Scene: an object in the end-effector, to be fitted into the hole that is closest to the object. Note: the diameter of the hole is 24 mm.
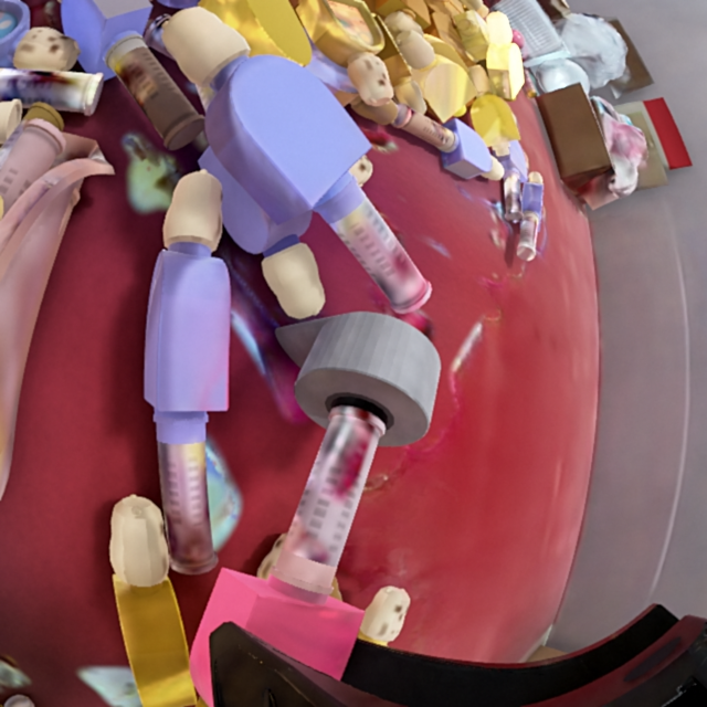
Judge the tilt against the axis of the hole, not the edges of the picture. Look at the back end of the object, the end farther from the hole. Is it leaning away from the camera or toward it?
Away
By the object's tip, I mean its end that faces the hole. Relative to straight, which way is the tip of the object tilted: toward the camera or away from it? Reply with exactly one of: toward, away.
toward
